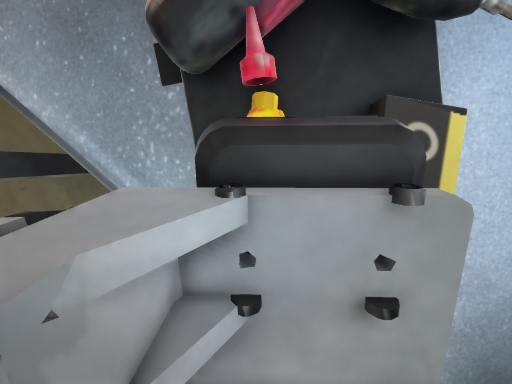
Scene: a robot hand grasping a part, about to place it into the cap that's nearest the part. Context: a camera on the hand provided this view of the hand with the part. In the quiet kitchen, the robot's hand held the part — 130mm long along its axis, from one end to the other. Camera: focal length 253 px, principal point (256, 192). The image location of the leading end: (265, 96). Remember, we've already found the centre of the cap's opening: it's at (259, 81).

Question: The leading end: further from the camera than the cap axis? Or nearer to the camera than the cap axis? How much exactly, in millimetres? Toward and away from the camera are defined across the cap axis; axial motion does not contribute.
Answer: Unclear from this view: probably between 5.0 mm nearer and 6.0 mm further. A closer look or another angle would help.

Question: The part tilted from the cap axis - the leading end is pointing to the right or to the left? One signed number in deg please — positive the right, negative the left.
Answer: 9.6

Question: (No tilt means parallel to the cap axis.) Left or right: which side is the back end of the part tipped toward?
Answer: Left

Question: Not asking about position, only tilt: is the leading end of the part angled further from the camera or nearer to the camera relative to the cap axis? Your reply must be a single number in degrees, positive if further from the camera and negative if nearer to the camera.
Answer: 11.1

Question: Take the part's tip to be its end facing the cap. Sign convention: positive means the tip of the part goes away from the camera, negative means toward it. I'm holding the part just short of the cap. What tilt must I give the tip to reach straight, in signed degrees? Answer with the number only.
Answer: -11.1
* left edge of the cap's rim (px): (245, 83)
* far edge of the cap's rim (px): (260, 84)
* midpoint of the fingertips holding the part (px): (261, 212)
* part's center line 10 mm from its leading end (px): (264, 113)
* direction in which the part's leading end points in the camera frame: [0.05, -1.00, -0.01]
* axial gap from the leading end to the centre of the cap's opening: 8.2 mm
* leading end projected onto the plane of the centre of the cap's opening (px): (263, 81)
